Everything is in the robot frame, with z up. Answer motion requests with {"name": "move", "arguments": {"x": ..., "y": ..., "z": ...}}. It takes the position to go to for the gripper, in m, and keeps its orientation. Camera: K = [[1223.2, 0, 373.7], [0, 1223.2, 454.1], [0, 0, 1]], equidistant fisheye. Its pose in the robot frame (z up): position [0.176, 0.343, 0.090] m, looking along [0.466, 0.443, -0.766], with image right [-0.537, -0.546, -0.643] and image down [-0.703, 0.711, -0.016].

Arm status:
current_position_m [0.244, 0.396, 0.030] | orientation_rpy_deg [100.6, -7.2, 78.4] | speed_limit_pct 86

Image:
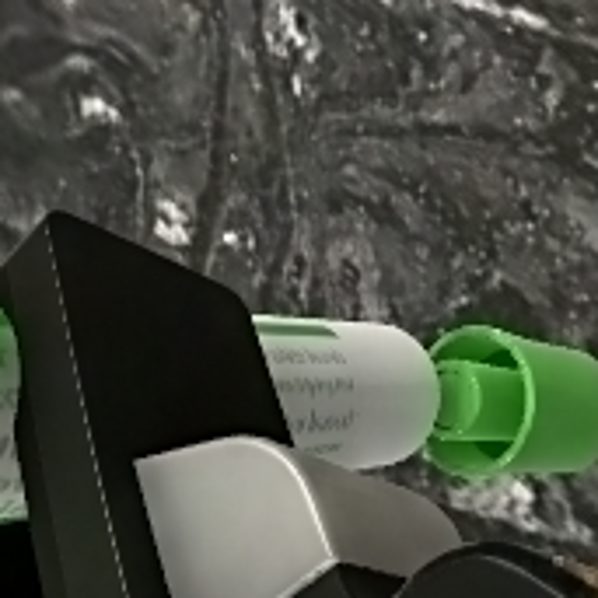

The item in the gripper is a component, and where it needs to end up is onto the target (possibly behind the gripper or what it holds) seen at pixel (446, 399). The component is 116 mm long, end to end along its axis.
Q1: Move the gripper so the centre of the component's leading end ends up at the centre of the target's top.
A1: {"name": "move", "arguments": {"x": 0.239, "y": 0.391, "z": 0.026}}
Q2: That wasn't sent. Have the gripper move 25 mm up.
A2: {"name": "move", "arguments": {"x": 0.244, "y": 0.396, "z": 0.055}}
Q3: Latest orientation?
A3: [100.6, -7.2, 78.4]
